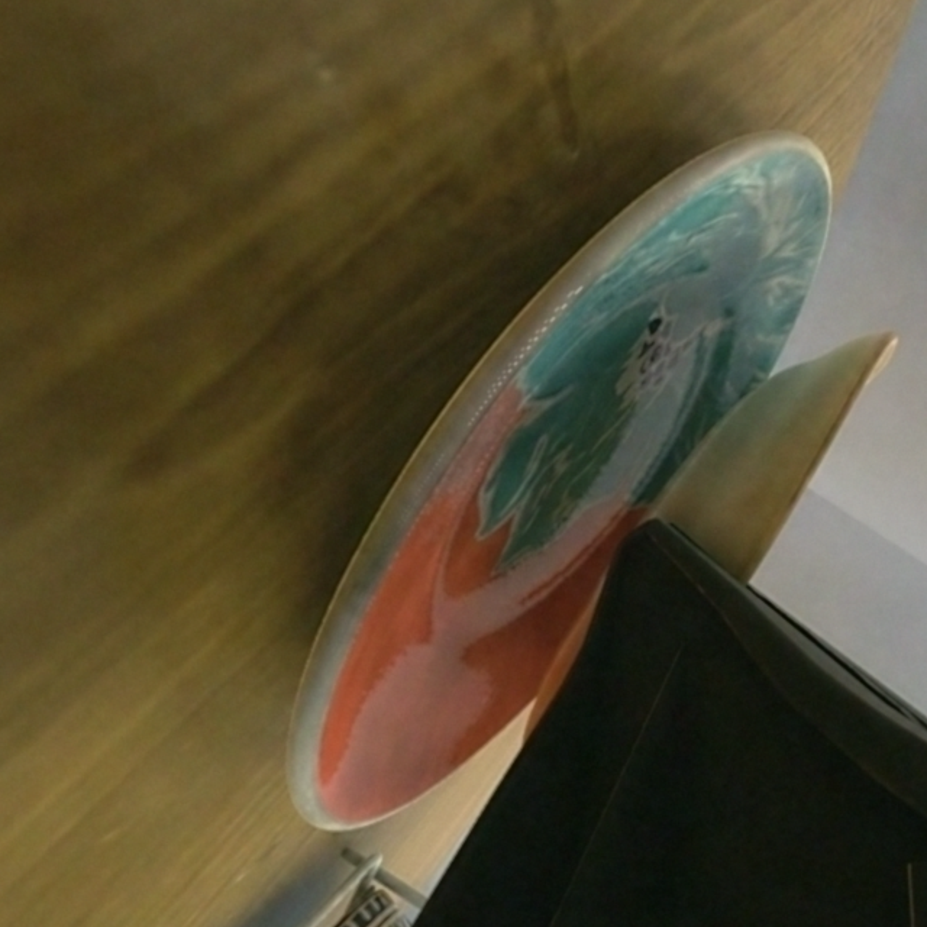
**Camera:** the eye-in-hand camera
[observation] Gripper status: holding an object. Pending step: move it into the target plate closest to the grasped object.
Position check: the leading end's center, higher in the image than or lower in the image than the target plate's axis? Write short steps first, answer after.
Leading end at (665, 540), target plate at (645, 494)
Gap along the axis ≈ 11.2 mm
Pushed straight in, it lands at (641, 523)
Its miss has a component of 26.0 px toward the bottom of the picture
Scale that way ≈ 2.81 px/mm
Offset = 26.0 / 2.81 = 9.3 mm
Final answer: Lower
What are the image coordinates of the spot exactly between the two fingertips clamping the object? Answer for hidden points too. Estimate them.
(696, 528)
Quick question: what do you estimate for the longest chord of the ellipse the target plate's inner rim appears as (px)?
774
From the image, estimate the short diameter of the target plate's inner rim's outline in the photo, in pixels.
214
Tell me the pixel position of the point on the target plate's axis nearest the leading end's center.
(672, 513)
